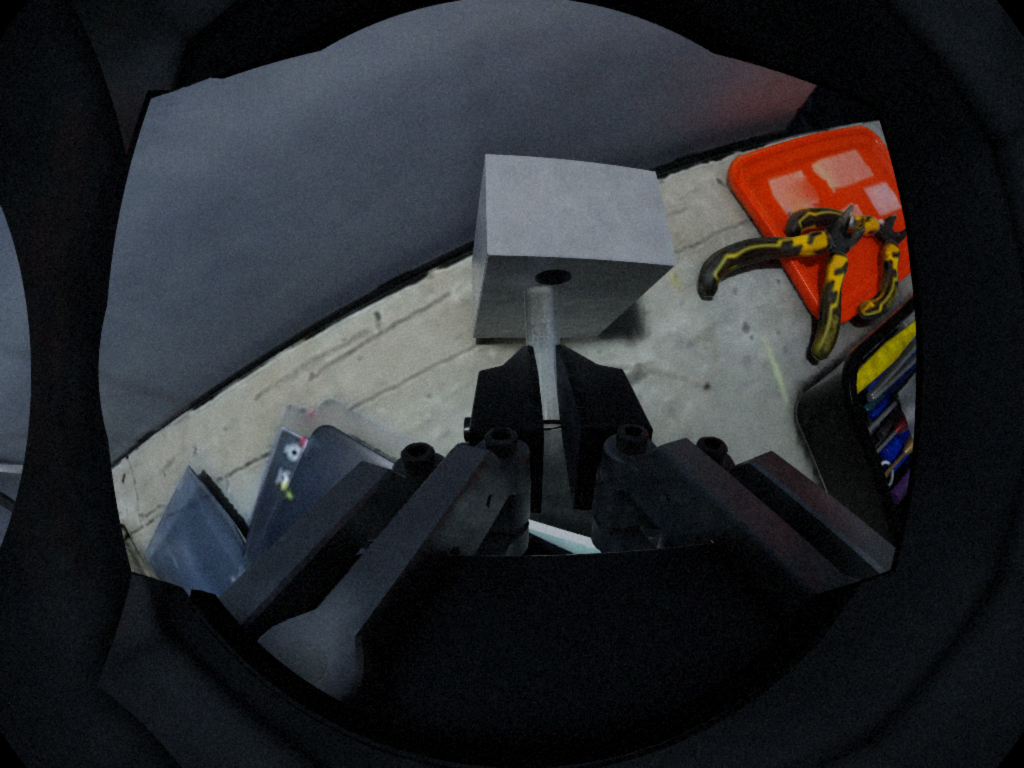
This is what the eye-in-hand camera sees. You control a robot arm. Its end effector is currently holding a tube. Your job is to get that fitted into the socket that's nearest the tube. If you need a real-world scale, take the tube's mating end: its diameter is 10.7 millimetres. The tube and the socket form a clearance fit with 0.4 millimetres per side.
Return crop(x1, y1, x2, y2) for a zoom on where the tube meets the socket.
crop(460, 240, 640, 420)
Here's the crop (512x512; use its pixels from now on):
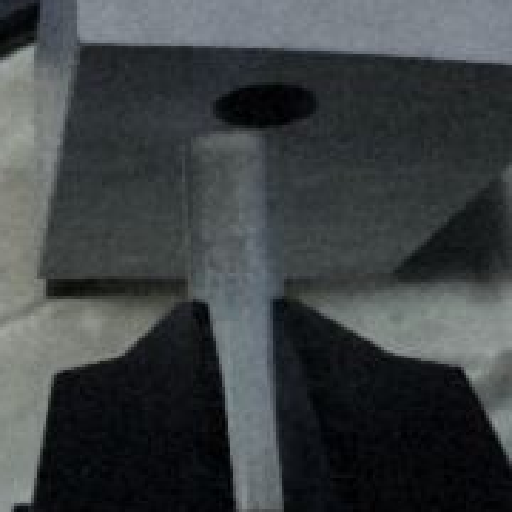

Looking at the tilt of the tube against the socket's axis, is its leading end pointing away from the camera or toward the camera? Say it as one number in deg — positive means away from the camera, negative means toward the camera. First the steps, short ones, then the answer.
If it were straight, the tube would be seen about 67° from end-on
It's seen about 61° from end-on
Its tail end leans 67 - 61 = 6° toward the camera, so its leading end points away from the camera
Final answer: 6

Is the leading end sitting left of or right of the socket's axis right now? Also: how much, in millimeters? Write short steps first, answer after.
Leading end at (228, 147), socket at (265, 106)
Gap along the axis ≈ 1.1 mm
Pushed straight in, it lands at (227, 138)
Its miss has a component of 40.5 px left
Scale that way ≈ 9.0 px/mm
Offset = 40.5 / 9.0 = 4.5 mm
Final answer: Left, 4.5 mm

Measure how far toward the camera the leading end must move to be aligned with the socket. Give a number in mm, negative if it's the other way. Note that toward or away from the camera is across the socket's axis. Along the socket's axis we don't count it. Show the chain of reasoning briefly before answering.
Leading end at (228, 147), socket at (265, 106)
Gap along the axis ≈ 1.1 mm
Pushed straight in, it lands at (227, 138)
Its miss has a component of 28.8 px away from the camera
Scale that way ≈ 3.6 px/mm
Offset = 28.8 / 3.6 = 8.0 mm
Final answer: 8.0

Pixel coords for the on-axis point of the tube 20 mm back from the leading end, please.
(237, 310)

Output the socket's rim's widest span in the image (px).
105 px

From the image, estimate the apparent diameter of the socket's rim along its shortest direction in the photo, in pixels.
43 px

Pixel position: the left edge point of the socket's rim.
(212, 110)

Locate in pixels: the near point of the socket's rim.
(264, 84)

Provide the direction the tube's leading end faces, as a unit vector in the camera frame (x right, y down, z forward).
[-0.03, -0.96, 0.28]
